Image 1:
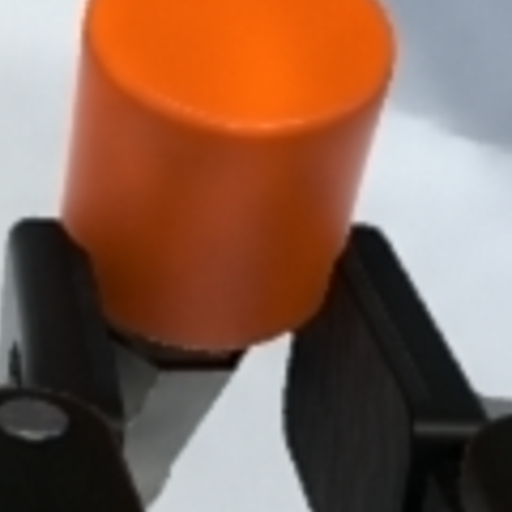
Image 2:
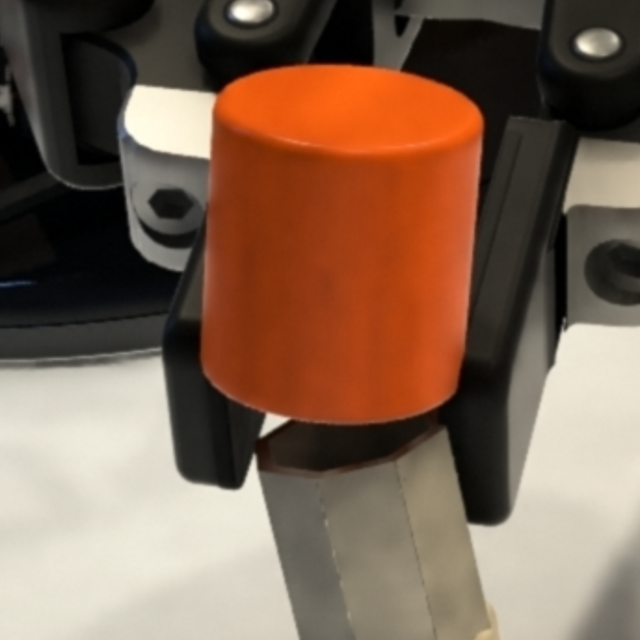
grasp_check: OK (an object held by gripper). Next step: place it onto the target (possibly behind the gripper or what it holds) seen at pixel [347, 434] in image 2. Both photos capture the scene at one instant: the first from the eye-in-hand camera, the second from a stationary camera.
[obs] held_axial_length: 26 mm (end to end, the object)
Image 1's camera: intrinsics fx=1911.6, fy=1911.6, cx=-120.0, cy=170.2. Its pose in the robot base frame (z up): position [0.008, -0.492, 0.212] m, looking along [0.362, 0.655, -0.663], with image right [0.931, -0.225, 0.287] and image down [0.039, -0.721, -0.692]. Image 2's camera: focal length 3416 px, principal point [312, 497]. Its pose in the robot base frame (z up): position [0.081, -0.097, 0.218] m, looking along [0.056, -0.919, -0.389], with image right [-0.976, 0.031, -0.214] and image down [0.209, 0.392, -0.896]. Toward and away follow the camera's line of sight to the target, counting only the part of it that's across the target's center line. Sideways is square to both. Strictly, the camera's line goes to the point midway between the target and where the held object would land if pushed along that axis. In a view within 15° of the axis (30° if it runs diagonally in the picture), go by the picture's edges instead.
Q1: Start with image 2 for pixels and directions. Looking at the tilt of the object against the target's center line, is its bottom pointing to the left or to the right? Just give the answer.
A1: left
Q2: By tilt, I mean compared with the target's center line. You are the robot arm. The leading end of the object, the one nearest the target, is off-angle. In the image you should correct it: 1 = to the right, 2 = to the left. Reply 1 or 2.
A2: 1
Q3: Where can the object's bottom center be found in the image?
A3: [331, 374]
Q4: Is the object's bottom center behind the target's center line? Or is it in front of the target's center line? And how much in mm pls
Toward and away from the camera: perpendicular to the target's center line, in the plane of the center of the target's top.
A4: behind, 0.2 mm
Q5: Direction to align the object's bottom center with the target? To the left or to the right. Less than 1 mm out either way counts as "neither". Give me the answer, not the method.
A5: neither
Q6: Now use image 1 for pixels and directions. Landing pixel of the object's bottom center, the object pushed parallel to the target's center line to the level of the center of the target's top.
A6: [168, 294]
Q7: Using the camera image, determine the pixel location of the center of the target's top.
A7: [165, 292]
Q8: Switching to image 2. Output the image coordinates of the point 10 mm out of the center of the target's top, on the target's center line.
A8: [325, 336]
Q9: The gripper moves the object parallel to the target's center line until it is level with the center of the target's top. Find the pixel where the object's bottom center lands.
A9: [345, 433]
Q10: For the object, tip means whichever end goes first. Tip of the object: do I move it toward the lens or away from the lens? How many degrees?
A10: Toward the lens, 3°
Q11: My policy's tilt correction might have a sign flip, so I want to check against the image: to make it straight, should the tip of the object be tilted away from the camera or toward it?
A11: The tip should be tilted toward the camera.
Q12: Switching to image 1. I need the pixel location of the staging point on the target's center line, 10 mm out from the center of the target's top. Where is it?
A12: [210, 217]
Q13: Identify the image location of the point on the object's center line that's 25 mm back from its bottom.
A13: [237, 34]
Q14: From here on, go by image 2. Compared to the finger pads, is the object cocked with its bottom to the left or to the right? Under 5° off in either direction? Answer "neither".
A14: neither
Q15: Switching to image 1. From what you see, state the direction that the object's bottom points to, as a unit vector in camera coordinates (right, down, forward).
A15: [-0.02, 0.71, 0.71]
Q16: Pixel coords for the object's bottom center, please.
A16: [195, 249]
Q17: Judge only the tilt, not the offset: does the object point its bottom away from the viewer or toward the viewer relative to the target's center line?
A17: away
